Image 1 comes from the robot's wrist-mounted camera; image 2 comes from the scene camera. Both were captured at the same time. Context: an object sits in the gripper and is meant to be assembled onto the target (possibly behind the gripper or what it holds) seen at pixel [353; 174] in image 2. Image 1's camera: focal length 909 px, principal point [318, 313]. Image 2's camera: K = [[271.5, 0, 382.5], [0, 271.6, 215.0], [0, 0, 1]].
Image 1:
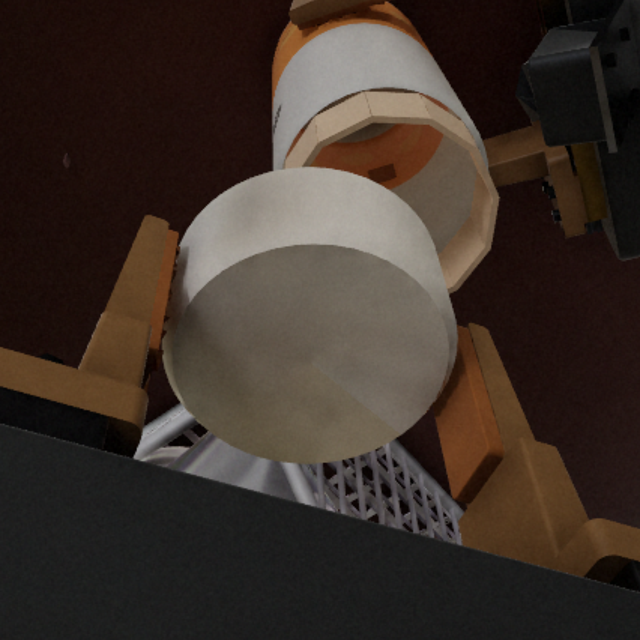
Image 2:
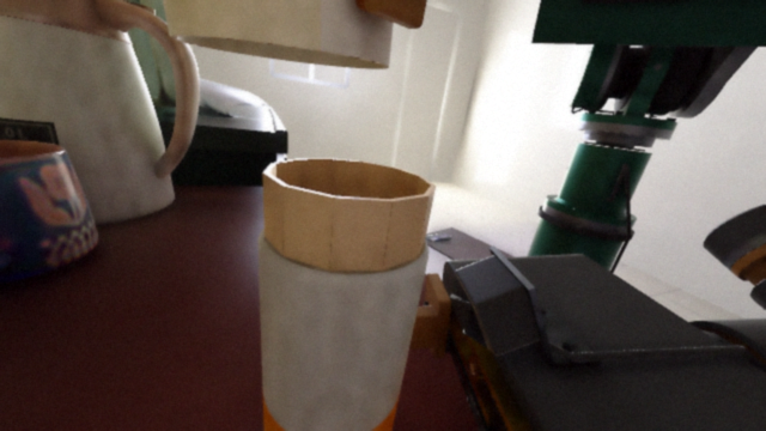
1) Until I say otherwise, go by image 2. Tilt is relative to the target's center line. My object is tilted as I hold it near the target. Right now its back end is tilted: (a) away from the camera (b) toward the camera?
b
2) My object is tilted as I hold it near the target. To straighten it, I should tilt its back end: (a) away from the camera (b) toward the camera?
a
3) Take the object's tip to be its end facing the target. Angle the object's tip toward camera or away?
toward
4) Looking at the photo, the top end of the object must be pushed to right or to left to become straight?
right
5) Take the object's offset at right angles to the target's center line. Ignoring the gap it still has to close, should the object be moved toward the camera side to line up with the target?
Yes
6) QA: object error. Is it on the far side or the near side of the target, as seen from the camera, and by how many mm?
Far side, 8 mm
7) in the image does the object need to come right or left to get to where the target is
right
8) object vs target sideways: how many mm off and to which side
18 mm, left
